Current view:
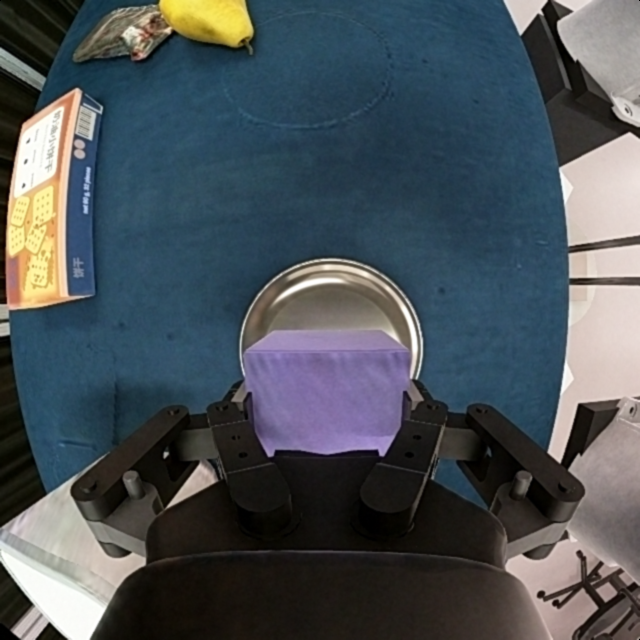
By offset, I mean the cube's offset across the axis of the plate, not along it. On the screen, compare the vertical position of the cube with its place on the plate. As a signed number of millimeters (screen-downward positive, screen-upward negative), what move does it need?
-14 mm
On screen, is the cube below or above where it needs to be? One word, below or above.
below
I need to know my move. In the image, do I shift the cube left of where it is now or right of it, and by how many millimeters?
Right of it, 2 mm
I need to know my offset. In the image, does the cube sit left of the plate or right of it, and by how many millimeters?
Left of it, 2 mm
